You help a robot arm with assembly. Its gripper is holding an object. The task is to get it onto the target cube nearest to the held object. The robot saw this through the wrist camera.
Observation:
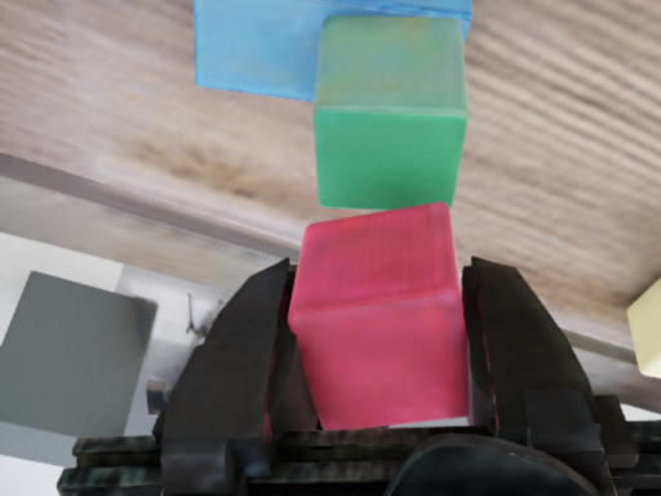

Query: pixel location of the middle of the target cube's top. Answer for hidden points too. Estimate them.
[387, 166]

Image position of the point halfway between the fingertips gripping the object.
[387, 299]

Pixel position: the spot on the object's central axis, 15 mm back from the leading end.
[386, 316]

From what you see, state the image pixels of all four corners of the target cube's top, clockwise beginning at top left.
[310, 108], [471, 112], [453, 215], [317, 210]

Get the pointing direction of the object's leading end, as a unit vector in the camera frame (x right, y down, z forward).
[0.07, -0.56, 0.83]

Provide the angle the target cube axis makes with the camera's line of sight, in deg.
46.4

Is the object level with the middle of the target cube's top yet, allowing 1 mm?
No

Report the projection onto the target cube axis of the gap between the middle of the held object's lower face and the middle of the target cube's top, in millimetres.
13.1

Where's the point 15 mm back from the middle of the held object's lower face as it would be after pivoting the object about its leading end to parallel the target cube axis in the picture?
[384, 332]

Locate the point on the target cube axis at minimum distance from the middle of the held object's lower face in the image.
[385, 216]

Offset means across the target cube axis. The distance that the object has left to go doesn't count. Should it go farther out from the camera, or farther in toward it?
Farther in toward the camera, 18.1 mm.

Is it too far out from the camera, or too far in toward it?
Too far out from the camera, 18.1 mm.

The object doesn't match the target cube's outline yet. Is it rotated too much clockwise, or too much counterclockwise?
It's rotated too much counterclockwise.

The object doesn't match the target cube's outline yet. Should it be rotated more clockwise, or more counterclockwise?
It should be rotated more clockwise.

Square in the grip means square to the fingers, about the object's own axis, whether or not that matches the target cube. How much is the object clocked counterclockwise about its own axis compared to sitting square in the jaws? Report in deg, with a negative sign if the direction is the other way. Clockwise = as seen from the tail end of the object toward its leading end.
6.1

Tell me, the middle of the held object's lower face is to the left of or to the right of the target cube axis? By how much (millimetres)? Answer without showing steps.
0.5 mm right

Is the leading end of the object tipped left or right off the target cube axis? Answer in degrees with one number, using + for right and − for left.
-0.8

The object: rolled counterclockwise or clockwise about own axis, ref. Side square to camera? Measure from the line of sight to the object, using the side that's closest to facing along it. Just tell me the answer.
Counterclockwise

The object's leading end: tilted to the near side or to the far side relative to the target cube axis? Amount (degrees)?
19.2 deg to the far side

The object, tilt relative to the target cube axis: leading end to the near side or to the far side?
Far side
